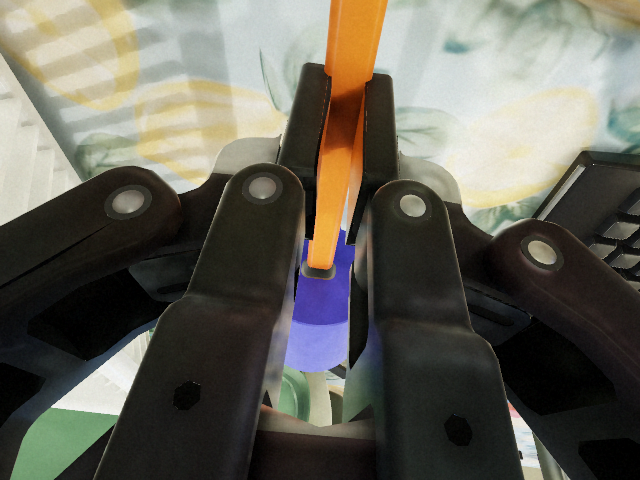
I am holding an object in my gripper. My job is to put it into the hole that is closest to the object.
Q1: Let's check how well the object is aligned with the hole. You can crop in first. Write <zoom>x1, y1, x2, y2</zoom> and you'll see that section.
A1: <zoom>280, 180, 390, 290</zoom>
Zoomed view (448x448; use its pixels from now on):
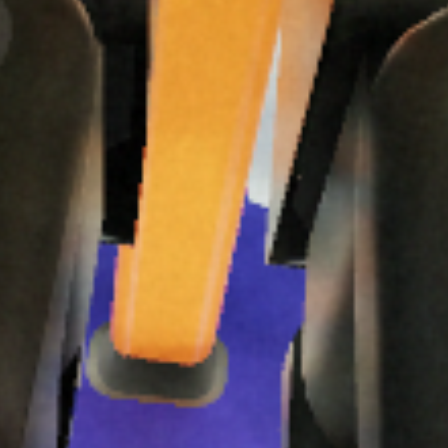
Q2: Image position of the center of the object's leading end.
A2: (161, 341)
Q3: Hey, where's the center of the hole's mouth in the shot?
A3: (157, 361)
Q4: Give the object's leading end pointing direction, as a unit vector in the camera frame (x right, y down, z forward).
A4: [-0.08, 0.57, 0.82]
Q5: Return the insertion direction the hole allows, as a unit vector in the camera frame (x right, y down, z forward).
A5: [-0.08, 0.64, 0.77]
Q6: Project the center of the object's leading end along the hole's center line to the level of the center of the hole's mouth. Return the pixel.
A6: (160, 350)
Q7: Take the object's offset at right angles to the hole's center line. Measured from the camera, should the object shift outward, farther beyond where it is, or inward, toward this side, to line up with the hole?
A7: Inward
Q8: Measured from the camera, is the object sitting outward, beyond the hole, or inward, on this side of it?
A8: Outward
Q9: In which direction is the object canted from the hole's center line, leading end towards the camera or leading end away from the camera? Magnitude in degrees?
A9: away, 5°
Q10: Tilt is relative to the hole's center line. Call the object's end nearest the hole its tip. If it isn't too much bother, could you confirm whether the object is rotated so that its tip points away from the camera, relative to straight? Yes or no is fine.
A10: Yes
